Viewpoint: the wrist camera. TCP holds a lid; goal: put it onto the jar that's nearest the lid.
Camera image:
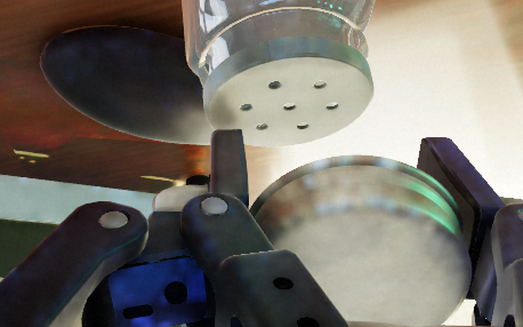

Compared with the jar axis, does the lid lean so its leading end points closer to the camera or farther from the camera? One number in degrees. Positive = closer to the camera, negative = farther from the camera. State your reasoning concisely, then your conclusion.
If it were straight, the lid would be seen about 72° from end-on
It's seen about 48° from end-on
Its tail end leans 72 - 48 = 24° closer to the camera, so its leading end points farther from the camera
=> -24

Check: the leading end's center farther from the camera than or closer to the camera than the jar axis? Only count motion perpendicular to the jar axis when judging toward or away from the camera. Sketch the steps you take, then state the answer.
Leading end at (351, 241), jar at (288, 107)
Gap along the axis ≈ 35.5 mm
Pushed straight on, it lands at (318, 96)
Its miss has a component of 5.6 px closer to the camera
Scale that way ≈ 2.09 px/mm
Offset = 5.6 / 2.09 = 2.7 mm
=> Closer

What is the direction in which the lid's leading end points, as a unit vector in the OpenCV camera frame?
[0.02, -0.60, 0.80]
